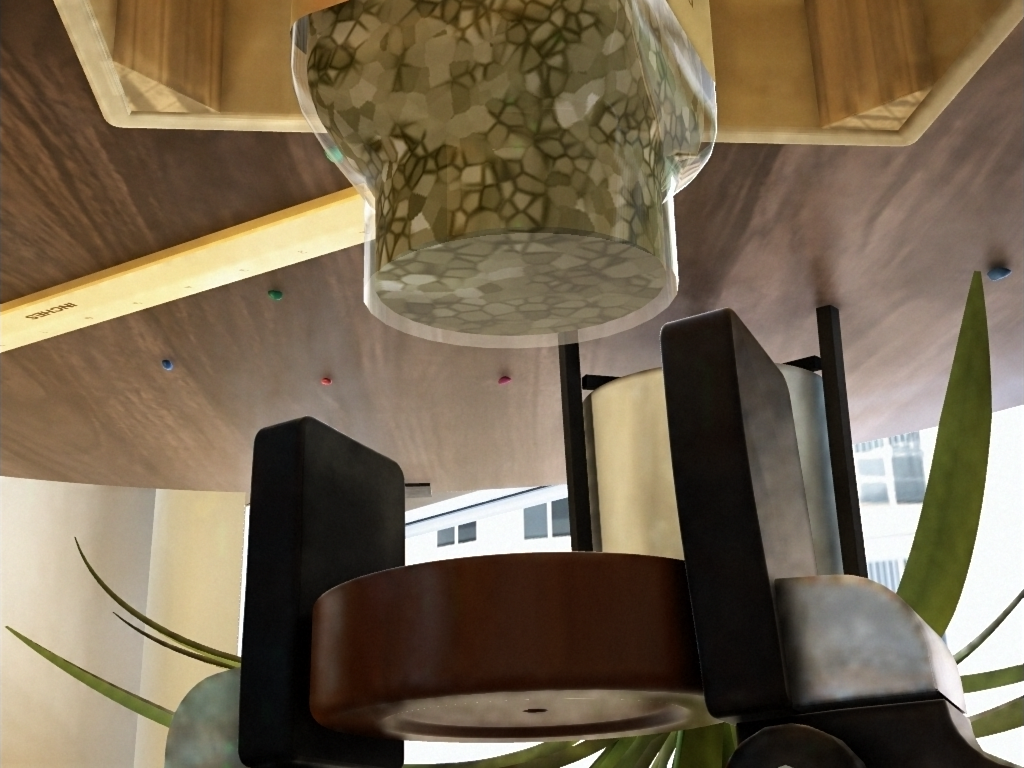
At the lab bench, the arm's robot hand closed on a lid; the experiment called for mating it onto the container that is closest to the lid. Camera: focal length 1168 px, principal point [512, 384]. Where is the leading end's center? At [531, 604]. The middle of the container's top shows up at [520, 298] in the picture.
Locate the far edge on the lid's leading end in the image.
[533, 644]
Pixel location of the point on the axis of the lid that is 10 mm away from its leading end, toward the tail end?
[535, 703]
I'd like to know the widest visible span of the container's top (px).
312
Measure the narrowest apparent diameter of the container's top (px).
116
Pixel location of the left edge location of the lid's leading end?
[316, 610]
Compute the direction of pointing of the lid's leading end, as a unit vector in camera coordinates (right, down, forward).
[-0.02, -0.92, 0.39]
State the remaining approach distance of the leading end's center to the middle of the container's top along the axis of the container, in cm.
3.6 cm
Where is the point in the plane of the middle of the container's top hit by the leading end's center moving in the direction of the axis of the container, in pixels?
[521, 285]
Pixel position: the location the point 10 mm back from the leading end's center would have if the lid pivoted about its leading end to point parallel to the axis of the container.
[535, 703]
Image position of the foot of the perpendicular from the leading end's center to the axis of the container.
[530, 608]
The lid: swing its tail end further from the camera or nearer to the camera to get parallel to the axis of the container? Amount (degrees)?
6 degrees further
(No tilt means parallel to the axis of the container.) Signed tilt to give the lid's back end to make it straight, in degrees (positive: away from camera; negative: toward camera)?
+6°
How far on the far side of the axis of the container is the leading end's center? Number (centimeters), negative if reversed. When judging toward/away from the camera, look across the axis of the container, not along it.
-0.4
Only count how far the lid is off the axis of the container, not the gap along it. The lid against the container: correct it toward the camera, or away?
away
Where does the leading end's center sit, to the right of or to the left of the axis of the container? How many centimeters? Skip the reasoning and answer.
0.0 cm
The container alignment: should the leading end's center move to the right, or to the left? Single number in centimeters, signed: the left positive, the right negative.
0.0
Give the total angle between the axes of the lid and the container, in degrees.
6
